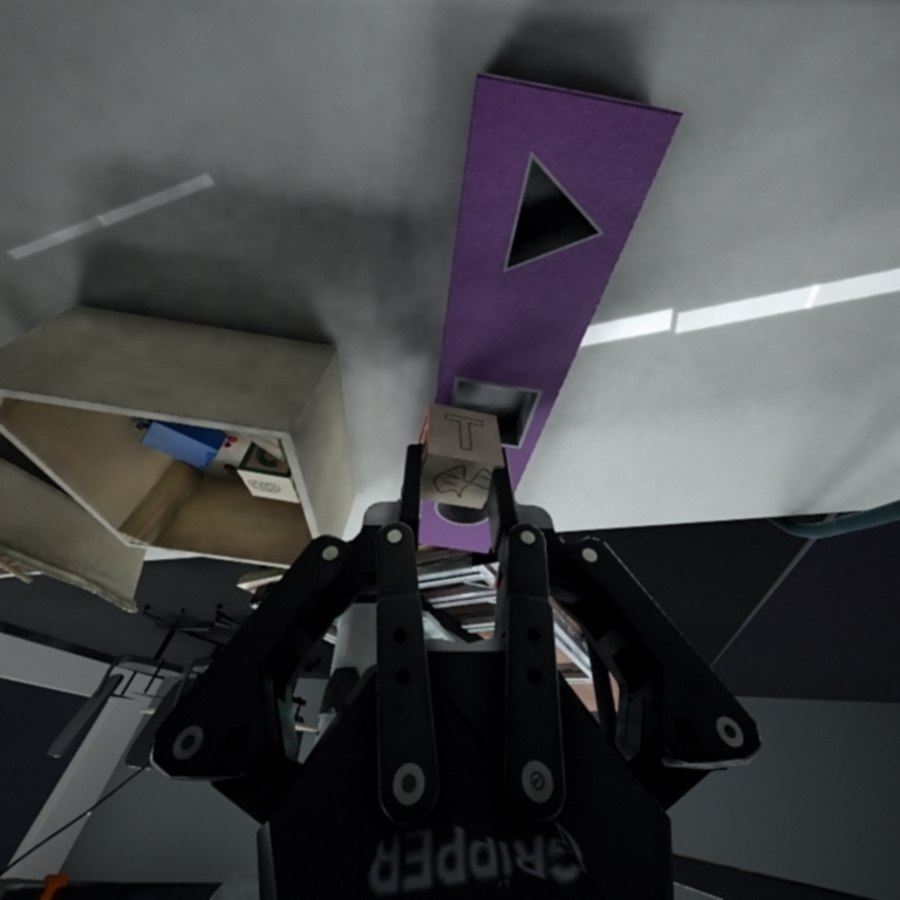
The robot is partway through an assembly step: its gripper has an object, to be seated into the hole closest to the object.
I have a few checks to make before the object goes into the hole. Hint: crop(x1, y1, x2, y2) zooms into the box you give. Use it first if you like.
crop(360, 330, 600, 570)
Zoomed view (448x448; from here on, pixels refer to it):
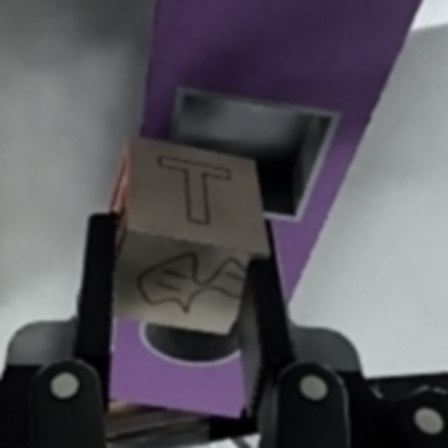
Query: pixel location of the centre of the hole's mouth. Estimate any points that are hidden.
[243, 159]
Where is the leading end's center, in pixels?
[176, 191]
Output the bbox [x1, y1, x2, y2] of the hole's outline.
[165, 93, 333, 216]
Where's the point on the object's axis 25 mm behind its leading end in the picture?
[178, 271]
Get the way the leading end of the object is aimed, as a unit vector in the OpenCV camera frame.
[-0.01, -0.72, 0.69]
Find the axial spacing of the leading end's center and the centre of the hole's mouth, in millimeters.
10.9 mm
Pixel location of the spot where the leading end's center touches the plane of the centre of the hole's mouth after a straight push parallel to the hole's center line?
[180, 161]
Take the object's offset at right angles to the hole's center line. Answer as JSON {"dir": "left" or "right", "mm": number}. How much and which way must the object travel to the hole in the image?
{"dir": "right", "mm": 16.0}
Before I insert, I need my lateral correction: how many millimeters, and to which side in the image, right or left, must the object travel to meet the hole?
16.0 mm, right
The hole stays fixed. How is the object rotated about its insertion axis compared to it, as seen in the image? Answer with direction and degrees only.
clockwise 7.6 degrees
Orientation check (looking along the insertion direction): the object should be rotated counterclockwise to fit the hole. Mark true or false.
True
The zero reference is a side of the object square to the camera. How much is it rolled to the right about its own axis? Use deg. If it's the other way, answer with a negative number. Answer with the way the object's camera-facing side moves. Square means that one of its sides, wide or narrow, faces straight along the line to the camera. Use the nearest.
+16.7
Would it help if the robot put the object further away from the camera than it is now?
No
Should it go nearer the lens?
Yes
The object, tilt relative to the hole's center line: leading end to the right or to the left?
left
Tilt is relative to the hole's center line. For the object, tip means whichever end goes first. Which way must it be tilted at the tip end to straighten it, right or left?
right
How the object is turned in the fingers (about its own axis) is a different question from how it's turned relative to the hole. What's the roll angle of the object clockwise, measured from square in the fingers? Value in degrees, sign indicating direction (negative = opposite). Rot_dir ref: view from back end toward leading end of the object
+11.6
